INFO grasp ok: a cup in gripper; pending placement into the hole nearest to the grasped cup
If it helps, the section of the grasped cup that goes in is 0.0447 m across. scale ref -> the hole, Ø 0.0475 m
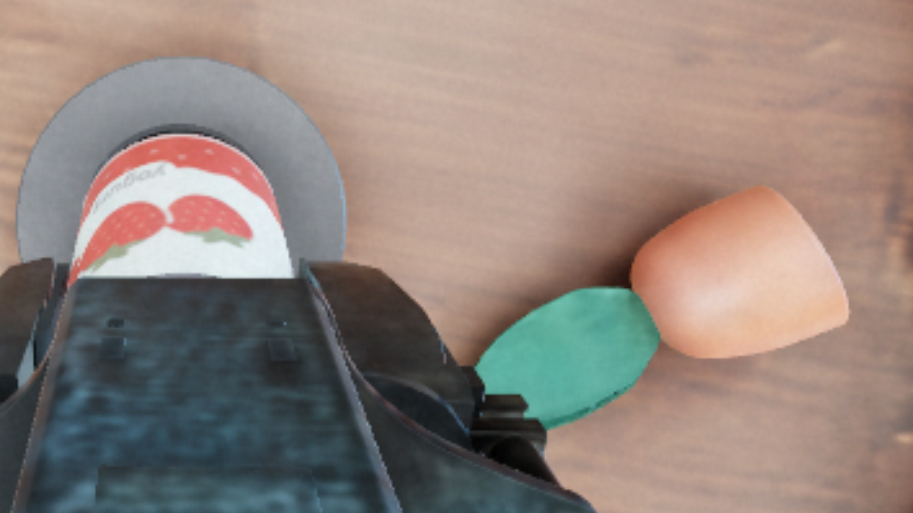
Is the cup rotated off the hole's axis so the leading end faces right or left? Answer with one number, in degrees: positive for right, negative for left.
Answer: -1
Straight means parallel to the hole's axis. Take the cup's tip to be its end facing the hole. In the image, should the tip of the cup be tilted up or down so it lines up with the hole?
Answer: down
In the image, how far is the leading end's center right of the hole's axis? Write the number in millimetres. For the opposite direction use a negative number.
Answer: 0.4
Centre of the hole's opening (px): [178, 221]
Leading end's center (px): [179, 221]
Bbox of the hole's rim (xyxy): [81, 123, 277, 319]
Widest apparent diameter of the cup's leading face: 194 px
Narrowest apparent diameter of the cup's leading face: 170 px
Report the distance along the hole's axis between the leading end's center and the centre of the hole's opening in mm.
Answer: Can't tell exactly when looking along the axis: roughly 0 to 20 mm. A look from the side would help.
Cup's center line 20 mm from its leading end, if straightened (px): [178, 221]
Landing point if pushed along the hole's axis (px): [180, 221]
